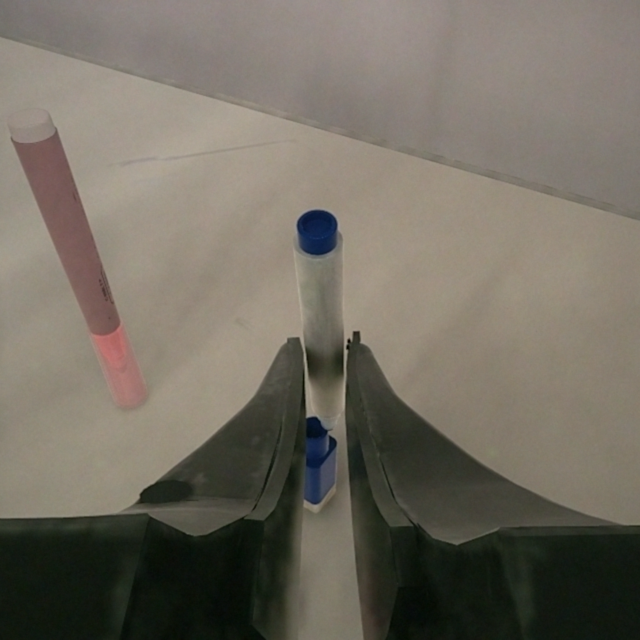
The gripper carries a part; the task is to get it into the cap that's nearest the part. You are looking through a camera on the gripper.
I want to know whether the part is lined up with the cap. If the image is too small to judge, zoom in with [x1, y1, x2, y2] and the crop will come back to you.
[260, 350, 380, 470]
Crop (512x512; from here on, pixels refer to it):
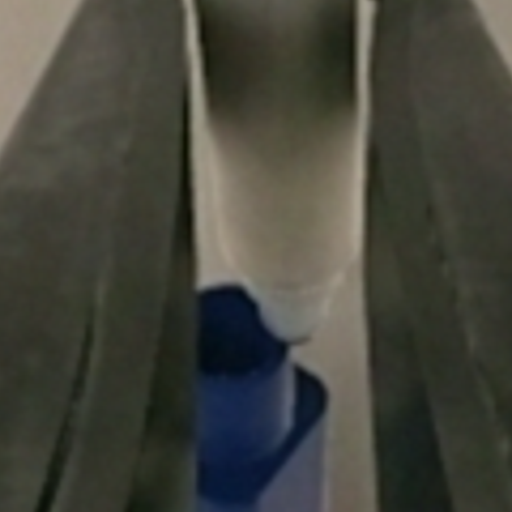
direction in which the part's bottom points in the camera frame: [0.04, 0.57, 0.82]
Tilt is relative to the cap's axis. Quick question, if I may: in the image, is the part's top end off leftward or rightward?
It is off 2° leftward.
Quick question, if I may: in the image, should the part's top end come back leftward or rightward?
It should come back 2° rightward.
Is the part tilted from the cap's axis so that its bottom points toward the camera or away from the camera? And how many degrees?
away, 10°
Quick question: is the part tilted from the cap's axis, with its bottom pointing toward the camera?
no
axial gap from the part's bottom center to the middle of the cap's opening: 0.7 mm
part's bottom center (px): (296, 331)
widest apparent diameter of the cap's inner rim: 105 px
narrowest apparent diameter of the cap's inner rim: 87 px
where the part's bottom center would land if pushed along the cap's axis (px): (295, 336)
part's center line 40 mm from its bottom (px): (277, 34)
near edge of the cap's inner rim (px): (228, 377)
